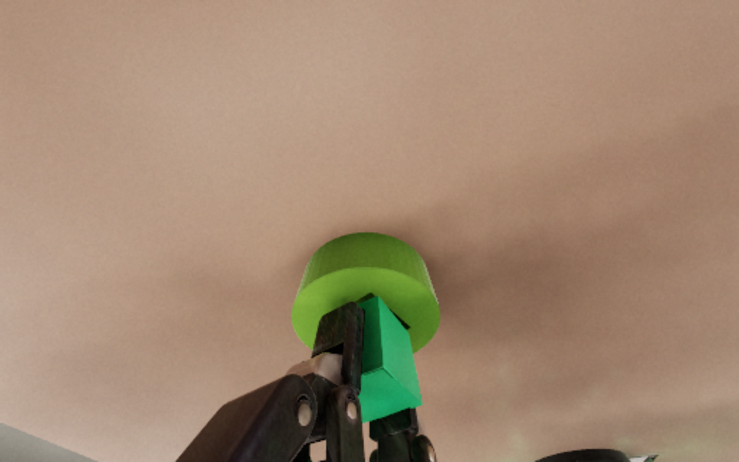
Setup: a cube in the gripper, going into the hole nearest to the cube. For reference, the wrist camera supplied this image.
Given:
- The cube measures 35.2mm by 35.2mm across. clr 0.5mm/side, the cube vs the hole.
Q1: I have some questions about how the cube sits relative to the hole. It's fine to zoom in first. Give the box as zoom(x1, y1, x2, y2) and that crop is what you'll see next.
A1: zoom(230, 230, 430, 430)
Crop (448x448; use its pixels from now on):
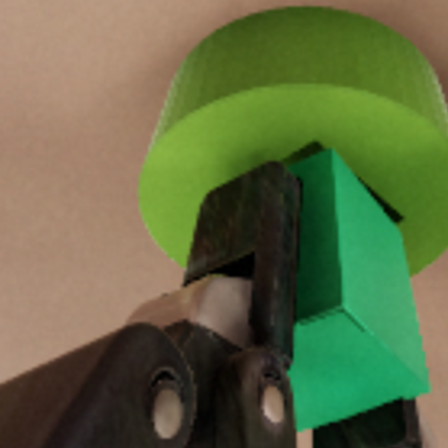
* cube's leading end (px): (304, 217)
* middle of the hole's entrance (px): (304, 213)
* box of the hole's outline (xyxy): [201, 139, 405, 273]
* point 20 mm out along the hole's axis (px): (304, 292)
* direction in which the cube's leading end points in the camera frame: [-0.03, -0.51, 0.86]
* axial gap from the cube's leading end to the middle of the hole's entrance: 3 mm
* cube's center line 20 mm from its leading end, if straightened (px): (304, 300)
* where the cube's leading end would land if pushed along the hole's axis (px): (305, 208)

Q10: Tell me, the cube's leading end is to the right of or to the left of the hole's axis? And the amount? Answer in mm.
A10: 0 mm

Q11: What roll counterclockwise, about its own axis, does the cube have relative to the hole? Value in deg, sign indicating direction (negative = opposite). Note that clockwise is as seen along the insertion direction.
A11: -8.2

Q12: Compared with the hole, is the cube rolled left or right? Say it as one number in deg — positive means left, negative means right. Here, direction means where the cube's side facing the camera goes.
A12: -8.2

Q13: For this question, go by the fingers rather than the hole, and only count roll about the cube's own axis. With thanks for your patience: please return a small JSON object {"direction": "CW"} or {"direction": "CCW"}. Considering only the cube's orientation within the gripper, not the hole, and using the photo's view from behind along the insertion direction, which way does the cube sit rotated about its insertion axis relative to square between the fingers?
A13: {"direction": "CW"}

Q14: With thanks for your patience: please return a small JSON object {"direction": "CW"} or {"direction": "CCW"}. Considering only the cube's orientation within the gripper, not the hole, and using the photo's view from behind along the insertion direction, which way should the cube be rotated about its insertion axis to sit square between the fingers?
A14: {"direction": "CCW"}
